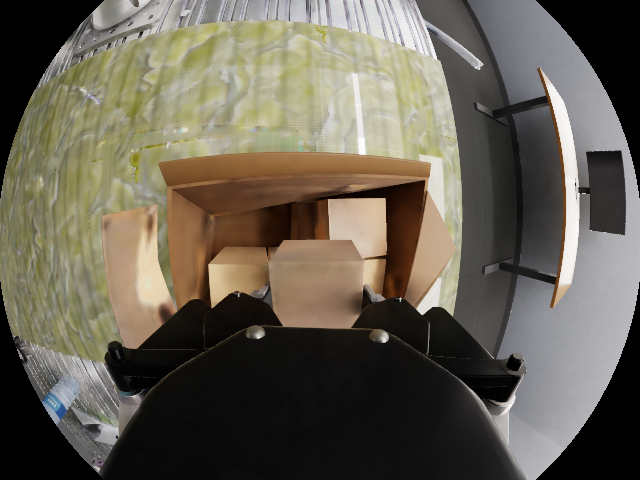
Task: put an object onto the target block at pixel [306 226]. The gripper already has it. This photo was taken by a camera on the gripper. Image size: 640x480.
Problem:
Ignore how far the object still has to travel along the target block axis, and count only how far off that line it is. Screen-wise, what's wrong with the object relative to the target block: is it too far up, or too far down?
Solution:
It's too far down on the screen.
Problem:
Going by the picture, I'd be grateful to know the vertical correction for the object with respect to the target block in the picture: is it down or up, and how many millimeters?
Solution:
Up, 34.2 mm
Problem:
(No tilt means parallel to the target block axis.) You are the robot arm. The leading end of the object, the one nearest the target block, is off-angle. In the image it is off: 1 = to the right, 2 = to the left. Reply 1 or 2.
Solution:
1
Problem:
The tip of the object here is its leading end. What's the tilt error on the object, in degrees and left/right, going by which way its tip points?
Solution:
14° right
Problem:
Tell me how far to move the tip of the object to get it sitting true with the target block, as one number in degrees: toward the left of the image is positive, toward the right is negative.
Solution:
14°
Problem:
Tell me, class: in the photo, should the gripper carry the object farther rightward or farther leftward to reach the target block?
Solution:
It should carry it farther rightward.
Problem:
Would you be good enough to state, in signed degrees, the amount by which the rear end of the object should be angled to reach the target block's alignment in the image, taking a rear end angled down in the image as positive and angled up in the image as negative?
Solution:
-7°
